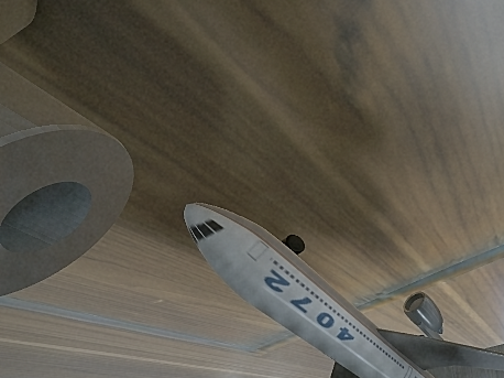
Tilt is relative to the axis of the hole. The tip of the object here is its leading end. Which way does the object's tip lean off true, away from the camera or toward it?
Toward
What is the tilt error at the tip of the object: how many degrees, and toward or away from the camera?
8° toward the camera
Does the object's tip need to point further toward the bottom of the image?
Yes
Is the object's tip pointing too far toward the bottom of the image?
No
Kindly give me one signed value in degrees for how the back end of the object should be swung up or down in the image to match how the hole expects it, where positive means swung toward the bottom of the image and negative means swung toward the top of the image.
-9°
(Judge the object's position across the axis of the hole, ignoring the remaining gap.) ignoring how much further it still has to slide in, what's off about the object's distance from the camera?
it's too close
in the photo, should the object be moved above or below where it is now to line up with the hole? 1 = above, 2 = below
2
